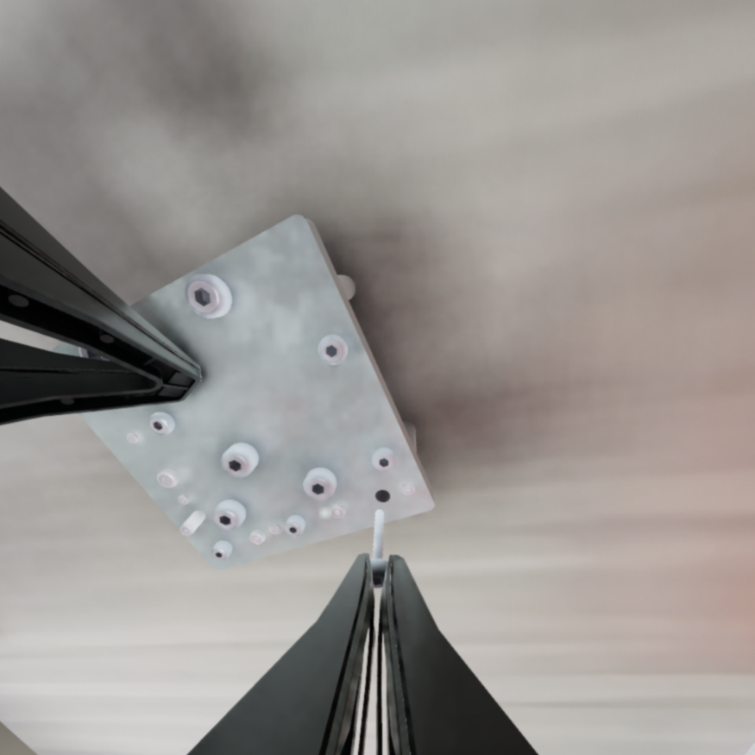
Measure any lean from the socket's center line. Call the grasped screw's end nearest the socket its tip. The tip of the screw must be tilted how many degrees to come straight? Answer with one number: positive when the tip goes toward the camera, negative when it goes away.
-5°

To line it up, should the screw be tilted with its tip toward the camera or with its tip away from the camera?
Tilt it 5° with its tip away from the camera.

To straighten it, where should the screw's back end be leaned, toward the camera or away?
It should be leaned toward the camera.

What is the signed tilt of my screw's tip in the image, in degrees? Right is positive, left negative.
-3°

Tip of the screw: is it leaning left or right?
Left.

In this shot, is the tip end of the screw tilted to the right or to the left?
It's tilted to the left.

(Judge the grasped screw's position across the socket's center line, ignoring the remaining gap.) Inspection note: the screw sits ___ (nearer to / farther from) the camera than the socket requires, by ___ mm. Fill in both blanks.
Nearer to, 4 mm

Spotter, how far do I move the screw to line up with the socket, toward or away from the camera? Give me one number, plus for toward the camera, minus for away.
-4 mm
